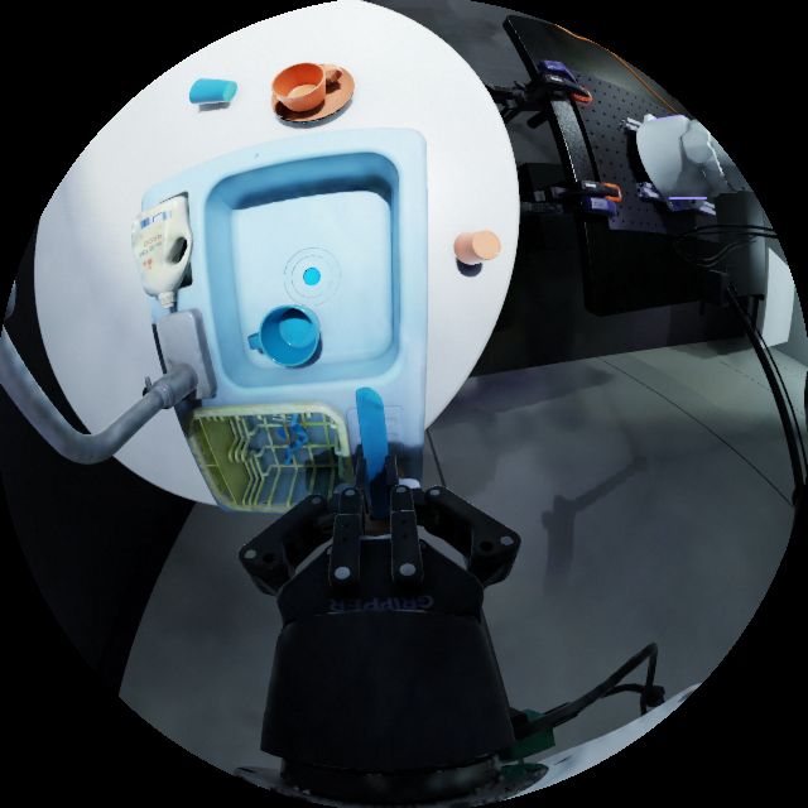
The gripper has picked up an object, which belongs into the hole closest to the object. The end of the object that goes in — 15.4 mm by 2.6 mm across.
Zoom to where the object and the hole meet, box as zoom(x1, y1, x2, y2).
zoom(310, 430, 440, 560)
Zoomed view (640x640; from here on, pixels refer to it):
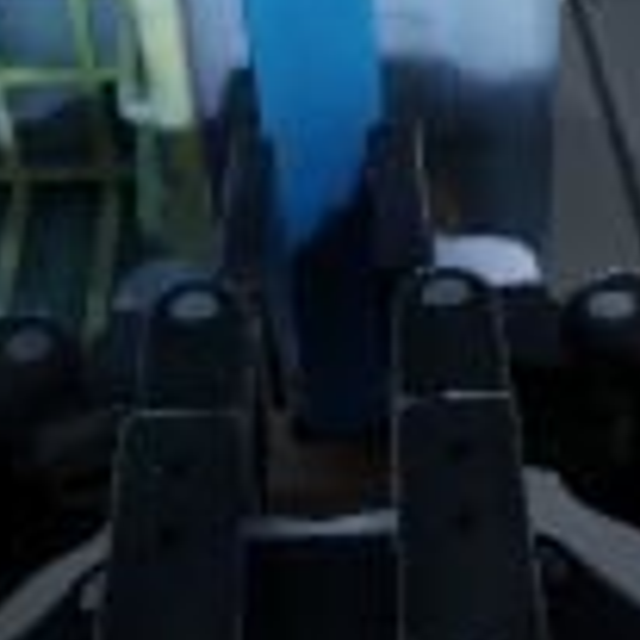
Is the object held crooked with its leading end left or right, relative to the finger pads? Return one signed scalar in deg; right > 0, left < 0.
+1
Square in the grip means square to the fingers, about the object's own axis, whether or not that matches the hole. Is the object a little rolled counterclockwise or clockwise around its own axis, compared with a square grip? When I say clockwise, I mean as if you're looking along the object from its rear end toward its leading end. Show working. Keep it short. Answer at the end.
Across its leading end, its midline runs from (319, 441) to (385, 421)
Square in the fingers, that would run from (317, 433) to (387, 428)
So it's rolled about 19° counterclockwise
So: counterclockwise
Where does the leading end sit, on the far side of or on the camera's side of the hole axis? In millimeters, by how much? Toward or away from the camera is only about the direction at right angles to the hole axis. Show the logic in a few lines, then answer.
Leading end at (352, 431), hole at (351, 424)
Gap along the axis ≈ 2.8 mm
Pushed straight in, it lands at (354, 442)
Its miss has a component of 18.6 px towards the camera
Scale that way ≈ 4.67 px/mm
Offset = 18.6 / 4.67 = 4.0 mm
So: camera's side, 4.0 mm
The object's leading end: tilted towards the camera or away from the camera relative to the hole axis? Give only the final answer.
towards
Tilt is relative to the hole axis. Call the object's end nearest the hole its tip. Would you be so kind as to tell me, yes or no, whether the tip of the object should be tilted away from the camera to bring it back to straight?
Yes
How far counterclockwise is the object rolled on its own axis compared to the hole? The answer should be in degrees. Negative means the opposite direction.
+19
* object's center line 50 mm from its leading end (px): (317, 162)
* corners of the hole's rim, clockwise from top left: (290, 412), (410, 403), (412, 435), (290, 444)
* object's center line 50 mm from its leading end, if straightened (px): (316, 196)
